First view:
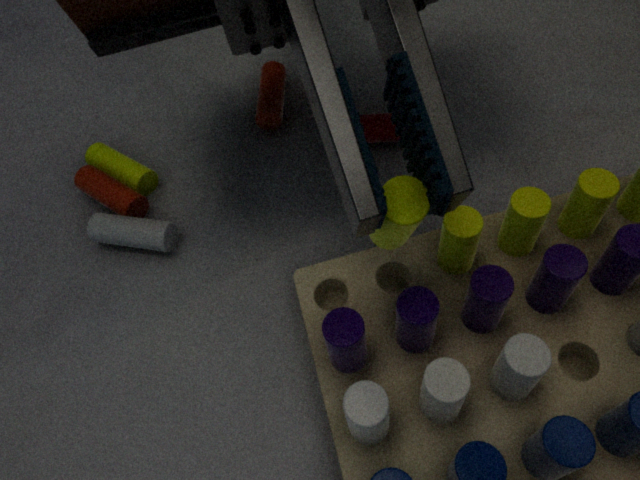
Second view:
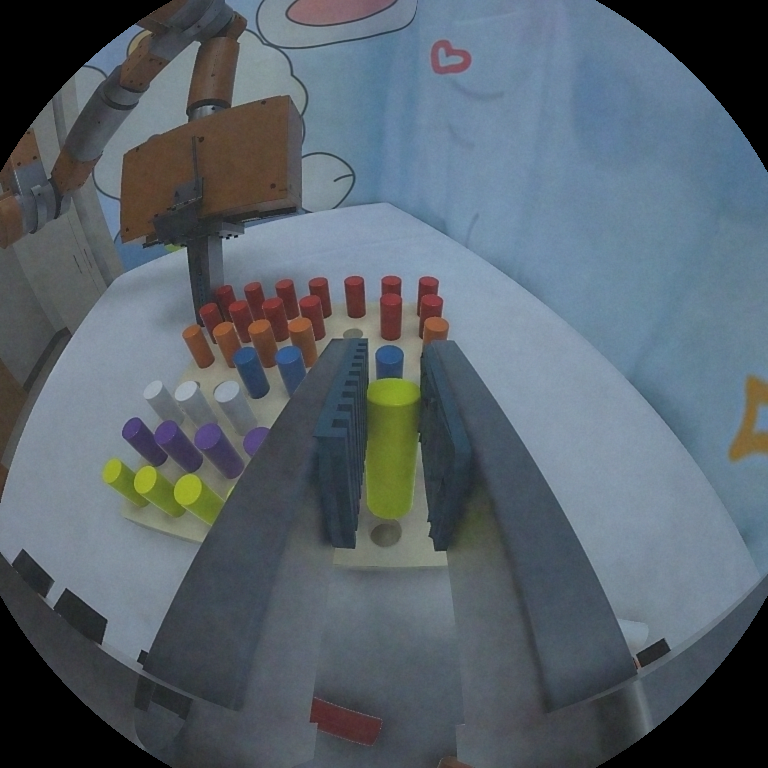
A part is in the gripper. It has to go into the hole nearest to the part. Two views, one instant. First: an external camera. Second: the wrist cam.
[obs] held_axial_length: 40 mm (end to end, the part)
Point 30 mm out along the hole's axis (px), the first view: (393, 238)
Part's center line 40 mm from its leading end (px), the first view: (404, 200)
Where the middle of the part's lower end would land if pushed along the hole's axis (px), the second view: (389, 531)
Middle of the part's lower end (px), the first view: (388, 229)
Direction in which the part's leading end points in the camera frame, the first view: [0.02, 0.18, 0.98]
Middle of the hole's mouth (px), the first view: (393, 276)
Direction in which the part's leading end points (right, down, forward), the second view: [-0.01, 0.90, 0.44]
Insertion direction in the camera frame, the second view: [0.01, 0.68, 0.74]
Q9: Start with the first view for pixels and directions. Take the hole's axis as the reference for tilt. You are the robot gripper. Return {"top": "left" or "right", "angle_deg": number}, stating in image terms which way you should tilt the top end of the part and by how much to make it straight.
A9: {"top": "left", "angle_deg": 6}
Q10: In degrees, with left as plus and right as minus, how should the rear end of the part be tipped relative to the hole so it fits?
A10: +6°
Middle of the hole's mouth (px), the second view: (385, 531)
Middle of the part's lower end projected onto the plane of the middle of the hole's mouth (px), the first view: (388, 277)
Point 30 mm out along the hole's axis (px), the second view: (384, 509)
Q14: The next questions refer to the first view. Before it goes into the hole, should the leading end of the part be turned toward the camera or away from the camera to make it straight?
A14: toward
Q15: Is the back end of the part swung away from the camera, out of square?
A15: No
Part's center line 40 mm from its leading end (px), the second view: (392, 390)
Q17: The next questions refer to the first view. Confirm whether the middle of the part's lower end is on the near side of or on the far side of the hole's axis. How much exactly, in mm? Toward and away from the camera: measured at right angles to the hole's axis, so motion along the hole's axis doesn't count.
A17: Near side, 0.6 mm
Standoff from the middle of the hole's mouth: 36.6 mm
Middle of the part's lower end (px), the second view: (389, 502)
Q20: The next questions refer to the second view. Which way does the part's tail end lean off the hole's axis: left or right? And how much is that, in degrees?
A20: Right, 1°
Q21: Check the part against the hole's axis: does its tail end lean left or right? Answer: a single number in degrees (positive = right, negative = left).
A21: 1
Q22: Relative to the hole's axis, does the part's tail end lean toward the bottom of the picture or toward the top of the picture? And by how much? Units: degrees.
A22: Up, 21°
